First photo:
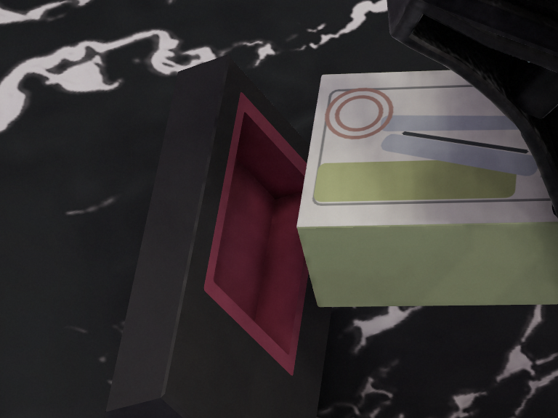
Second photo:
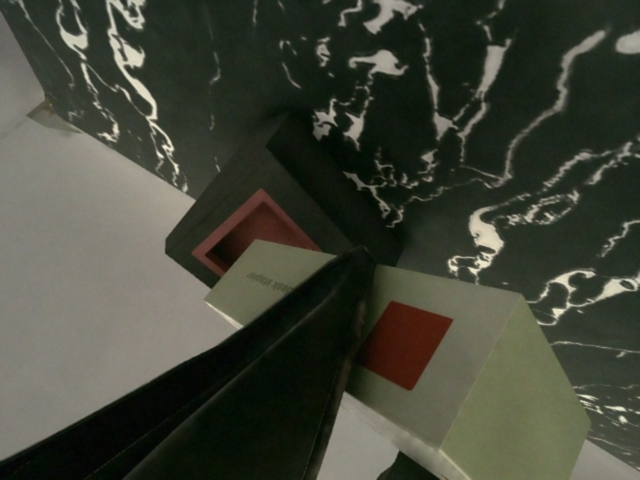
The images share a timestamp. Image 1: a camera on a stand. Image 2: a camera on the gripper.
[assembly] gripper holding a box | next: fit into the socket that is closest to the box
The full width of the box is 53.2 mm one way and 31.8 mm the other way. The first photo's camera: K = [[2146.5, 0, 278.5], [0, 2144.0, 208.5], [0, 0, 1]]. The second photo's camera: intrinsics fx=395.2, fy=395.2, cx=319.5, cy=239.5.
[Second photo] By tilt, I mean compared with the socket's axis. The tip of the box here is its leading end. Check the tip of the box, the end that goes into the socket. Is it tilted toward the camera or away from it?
Away from it

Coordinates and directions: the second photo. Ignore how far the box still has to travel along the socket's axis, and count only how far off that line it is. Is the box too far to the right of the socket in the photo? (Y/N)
N

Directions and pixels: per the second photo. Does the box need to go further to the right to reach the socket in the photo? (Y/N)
Y

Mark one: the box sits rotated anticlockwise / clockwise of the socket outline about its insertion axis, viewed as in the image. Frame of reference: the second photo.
clockwise

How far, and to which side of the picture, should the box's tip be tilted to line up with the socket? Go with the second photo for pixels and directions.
21° to the right

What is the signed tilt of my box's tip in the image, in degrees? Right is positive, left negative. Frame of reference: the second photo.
-21°

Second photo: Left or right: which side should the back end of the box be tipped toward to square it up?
Left

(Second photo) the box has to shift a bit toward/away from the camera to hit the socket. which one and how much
toward, 4.1 mm

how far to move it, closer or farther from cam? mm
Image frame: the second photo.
closer, 4.1 mm
